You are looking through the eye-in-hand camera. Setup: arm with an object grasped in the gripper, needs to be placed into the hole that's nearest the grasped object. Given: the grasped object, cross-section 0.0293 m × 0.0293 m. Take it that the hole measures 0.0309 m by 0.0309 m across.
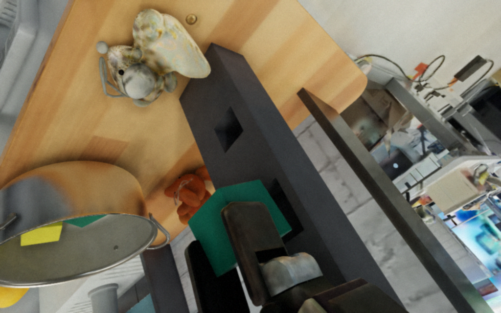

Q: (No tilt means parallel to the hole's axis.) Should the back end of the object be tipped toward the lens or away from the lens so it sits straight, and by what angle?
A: Away from the lens, 5°
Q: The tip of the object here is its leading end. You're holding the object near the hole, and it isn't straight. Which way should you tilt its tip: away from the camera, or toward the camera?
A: toward
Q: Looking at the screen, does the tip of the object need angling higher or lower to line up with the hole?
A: Lower
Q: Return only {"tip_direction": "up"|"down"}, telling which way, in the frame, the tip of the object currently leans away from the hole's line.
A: {"tip_direction": "up"}
